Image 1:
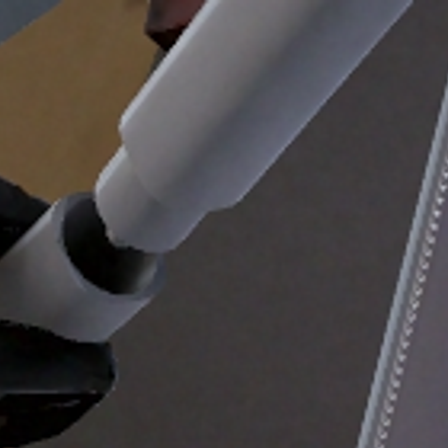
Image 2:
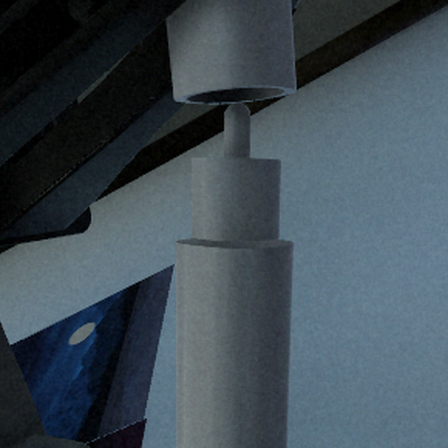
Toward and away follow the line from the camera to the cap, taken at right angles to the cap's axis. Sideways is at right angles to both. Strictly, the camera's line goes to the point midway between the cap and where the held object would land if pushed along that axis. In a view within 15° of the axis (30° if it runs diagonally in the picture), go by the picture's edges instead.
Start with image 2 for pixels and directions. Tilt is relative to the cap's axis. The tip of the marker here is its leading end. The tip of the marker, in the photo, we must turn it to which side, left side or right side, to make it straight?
left
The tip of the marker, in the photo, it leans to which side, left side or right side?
right
